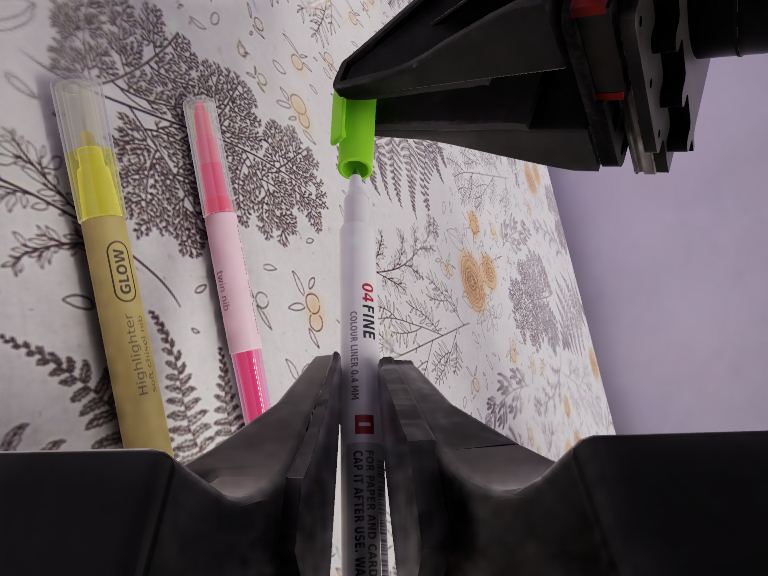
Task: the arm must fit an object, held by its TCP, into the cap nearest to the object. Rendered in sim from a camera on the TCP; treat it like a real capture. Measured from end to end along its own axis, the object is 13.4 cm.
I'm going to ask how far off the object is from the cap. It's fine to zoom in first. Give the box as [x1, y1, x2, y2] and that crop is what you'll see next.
[280, 110, 420, 250]
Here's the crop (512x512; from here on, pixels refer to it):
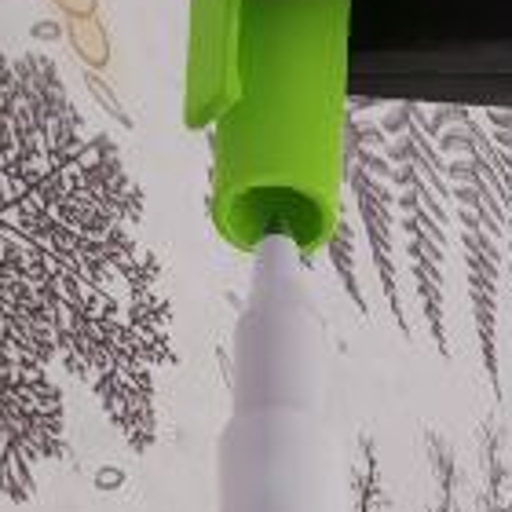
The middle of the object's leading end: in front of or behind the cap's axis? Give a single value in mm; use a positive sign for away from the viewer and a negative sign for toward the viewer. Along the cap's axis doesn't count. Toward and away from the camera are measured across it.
-4
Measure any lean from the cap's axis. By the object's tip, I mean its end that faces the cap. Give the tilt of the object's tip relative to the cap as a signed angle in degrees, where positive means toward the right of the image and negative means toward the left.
-4°
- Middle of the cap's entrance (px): [274, 218]
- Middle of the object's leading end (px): [275, 214]
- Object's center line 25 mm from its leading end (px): [281, 459]
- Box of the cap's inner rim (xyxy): [226, 186, 322, 249]
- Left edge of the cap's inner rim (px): [225, 214]
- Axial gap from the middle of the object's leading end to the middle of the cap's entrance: 3 mm
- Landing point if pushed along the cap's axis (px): [277, 185]
